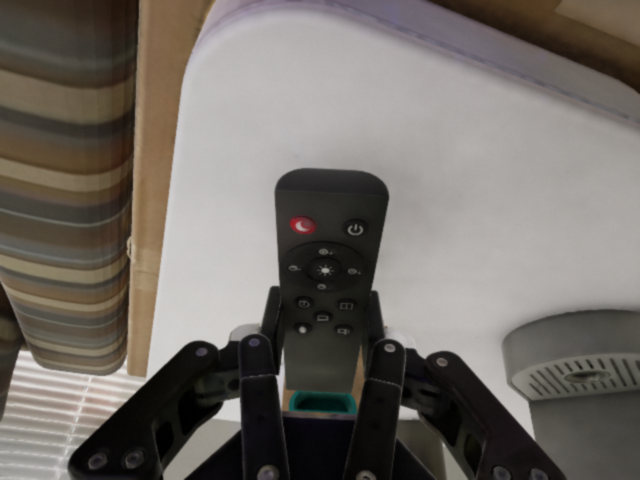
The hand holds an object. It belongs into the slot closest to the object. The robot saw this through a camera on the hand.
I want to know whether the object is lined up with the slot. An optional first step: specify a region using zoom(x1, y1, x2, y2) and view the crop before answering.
zoom(200, 220, 450, 470)
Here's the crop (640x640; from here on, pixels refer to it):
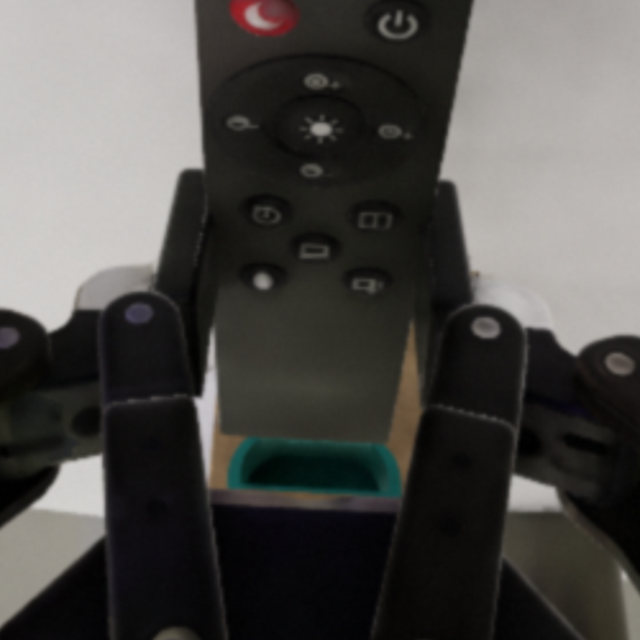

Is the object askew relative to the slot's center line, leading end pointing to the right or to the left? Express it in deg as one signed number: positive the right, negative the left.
-1

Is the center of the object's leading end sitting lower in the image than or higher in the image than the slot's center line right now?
Lower

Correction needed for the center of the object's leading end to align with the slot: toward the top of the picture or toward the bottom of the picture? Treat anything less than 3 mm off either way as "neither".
neither

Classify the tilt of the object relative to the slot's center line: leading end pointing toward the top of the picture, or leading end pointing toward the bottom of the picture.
Down
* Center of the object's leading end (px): (305,412)
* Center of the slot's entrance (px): (315,459)
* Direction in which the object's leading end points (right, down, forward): [-0.03, 0.68, 0.73]

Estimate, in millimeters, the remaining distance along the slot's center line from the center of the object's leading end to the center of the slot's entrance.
Can't tell exactly when looking along the axis: about 39 to 72 mm. A look from the side would settle it.
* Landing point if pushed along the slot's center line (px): (302,464)
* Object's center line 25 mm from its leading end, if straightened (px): (307,377)
